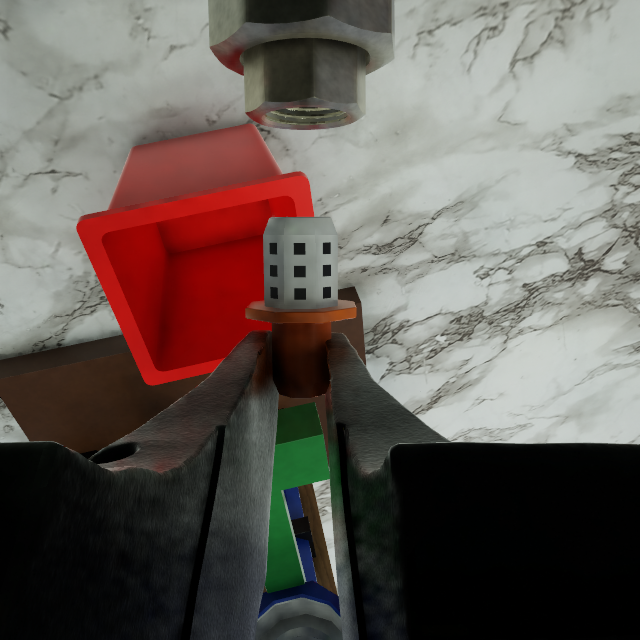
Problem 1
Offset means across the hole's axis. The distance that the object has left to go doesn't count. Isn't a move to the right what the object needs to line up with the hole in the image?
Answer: Yes
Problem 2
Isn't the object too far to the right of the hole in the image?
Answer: No
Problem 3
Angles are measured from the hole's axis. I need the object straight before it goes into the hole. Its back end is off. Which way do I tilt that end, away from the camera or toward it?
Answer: Toward the camera.
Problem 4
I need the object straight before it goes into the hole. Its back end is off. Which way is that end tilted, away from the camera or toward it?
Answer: Away from the camera.
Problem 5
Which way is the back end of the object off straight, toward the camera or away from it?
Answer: Away from the camera, by 3°.
